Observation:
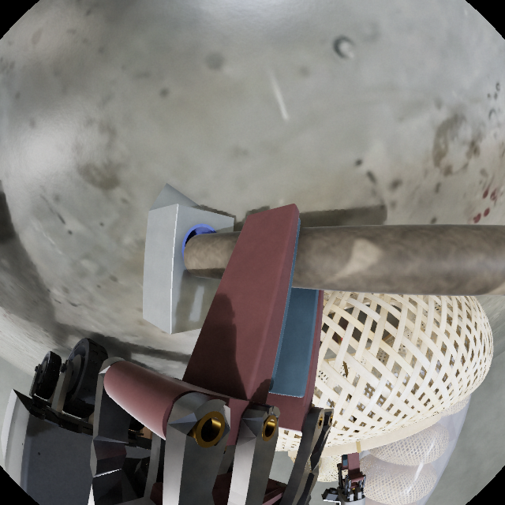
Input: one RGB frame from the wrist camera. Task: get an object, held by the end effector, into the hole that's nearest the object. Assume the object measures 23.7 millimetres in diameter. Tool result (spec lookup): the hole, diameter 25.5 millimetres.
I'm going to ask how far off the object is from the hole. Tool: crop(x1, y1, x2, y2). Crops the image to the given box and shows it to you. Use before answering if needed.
crop(140, 150, 350, 360)
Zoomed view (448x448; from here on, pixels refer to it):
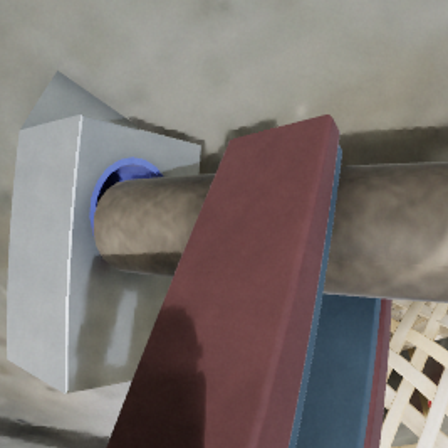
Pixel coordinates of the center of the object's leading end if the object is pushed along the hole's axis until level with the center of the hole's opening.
(125, 225)
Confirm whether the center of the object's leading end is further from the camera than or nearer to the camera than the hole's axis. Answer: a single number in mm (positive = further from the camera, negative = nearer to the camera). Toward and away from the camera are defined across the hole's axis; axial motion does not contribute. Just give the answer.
-3.0
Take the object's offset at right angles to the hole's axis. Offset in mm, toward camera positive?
3.0 mm
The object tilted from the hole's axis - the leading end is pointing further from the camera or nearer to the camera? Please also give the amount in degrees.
0 deg
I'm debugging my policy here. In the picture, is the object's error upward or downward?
Downward
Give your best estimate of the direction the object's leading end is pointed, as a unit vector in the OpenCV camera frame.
[-0.78, -0.01, 0.62]
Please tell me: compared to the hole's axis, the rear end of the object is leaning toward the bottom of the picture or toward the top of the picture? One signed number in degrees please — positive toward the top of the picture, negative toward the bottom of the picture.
1
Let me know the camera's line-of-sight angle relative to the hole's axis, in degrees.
39
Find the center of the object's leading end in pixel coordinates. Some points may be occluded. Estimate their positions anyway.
(125, 225)
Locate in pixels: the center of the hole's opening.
(134, 212)
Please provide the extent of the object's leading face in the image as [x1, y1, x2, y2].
[90, 182, 158, 269]
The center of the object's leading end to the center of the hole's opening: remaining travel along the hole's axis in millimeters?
0.4 mm
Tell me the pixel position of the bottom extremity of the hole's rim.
(132, 260)
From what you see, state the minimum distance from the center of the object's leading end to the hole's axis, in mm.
4.8
